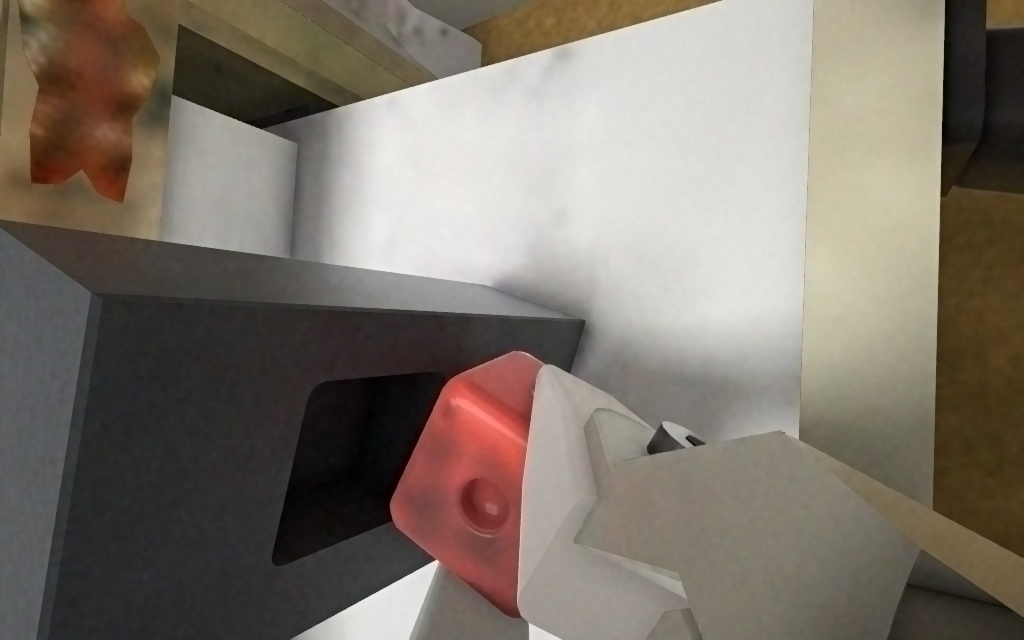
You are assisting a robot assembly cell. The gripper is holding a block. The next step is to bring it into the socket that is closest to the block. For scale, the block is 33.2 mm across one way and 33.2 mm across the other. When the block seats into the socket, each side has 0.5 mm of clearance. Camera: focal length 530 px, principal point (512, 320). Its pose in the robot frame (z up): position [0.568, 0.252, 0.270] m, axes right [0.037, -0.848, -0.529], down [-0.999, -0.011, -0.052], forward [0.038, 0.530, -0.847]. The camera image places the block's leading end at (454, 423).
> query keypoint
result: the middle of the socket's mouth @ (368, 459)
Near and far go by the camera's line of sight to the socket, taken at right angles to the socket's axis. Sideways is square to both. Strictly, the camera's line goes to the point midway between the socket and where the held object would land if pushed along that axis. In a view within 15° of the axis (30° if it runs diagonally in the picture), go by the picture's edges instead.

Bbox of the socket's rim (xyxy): [268, 370, 448, 571]
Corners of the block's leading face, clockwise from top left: (444, 374), (517, 344), (460, 457), (378, 517)
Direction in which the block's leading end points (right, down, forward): [-0.82, -0.50, 0.29]
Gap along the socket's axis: 6.4 mm
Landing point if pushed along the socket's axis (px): (431, 410)
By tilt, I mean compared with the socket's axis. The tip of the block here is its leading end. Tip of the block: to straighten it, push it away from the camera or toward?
Away
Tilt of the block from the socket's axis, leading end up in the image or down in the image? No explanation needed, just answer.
Up
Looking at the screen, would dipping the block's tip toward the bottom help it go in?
Yes
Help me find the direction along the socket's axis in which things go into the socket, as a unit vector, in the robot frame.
[0.29, 0.96, 0.00]
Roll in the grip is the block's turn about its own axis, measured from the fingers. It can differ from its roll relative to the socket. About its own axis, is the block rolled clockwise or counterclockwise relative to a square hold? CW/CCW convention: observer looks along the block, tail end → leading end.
Counterclockwise
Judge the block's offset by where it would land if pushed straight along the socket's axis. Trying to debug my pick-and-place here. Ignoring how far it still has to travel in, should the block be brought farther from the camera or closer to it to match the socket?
Closer
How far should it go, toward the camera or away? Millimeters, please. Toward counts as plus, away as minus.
+9.4 mm
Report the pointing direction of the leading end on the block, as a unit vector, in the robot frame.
[0.48, 0.85, 0.21]
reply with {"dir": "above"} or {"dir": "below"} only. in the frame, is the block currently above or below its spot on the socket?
{"dir": "above"}
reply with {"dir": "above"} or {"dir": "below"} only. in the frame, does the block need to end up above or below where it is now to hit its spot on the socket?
{"dir": "below"}
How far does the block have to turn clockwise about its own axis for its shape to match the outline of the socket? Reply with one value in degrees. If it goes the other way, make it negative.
+3
